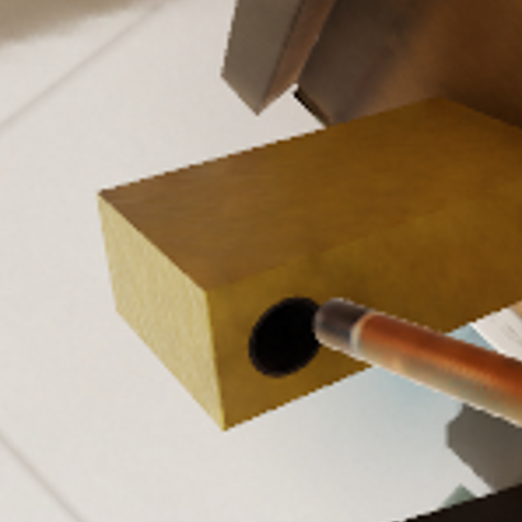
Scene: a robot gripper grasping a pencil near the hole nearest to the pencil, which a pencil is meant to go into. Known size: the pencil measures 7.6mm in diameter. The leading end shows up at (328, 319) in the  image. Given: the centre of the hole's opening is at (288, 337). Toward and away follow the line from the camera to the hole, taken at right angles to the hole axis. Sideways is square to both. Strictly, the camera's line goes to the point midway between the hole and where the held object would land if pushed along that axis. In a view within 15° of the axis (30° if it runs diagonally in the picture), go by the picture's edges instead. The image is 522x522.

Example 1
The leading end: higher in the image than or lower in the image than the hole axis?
Higher
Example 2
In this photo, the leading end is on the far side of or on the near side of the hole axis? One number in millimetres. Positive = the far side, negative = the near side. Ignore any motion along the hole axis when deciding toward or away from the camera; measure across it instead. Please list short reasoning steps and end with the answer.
Leading end at (328, 319), hole at (288, 337)
Gap along the axis ≈ 14.8 mm
Pushed straight in, it lands at (285, 285)
Its miss has a component of 35.6 px to the near side
Scale that way ≈ 4.63 px/mm
Offset = 35.6 / 4.63 = 7.7 mm
Answer: -7.7
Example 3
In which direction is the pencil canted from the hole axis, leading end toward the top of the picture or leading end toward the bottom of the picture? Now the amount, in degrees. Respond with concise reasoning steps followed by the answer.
Leading end at (328, 319)
30 mm back along its center line: (443, 362)
If it were straight, that would be at (435, 405)
The difference has a component of 37.3 px toward the top of the picture
At about 7.42 px/mm, that's 37.3 / 7.42 = 5.0 mm
Its back end leans asin(5.0 / 30) = 10° that way, so its leading end points toward the bottom of the picture
Answer: 10° down
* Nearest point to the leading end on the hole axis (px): (330, 374)
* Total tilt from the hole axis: 11°
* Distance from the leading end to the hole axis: 9.9 mm
